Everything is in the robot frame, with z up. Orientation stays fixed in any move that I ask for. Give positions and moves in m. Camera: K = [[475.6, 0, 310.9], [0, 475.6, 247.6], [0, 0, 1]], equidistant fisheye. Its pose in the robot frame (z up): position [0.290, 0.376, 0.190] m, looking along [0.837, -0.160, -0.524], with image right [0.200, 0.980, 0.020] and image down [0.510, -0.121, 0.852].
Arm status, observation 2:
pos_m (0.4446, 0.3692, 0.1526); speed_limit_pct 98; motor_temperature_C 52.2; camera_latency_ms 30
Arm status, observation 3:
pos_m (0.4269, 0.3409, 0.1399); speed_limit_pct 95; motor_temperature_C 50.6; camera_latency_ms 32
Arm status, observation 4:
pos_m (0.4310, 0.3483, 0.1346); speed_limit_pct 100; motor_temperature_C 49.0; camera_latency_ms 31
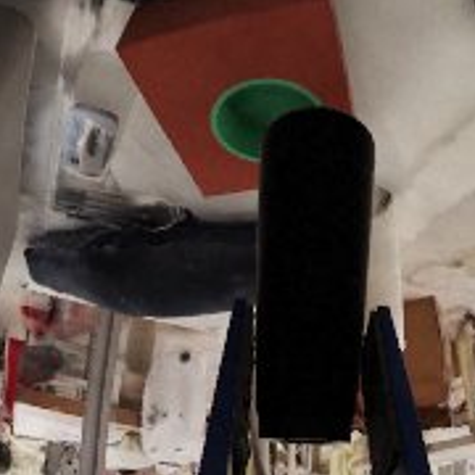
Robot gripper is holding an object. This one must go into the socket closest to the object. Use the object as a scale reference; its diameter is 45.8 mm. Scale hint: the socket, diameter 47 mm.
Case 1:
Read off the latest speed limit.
100%
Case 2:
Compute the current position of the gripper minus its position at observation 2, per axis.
(-0.0136, -0.0209, -0.0180)
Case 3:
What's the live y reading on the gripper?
0.3483
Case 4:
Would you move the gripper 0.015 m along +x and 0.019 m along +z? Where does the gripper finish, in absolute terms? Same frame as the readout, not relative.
(0.4460, 0.3483, 0.1536)
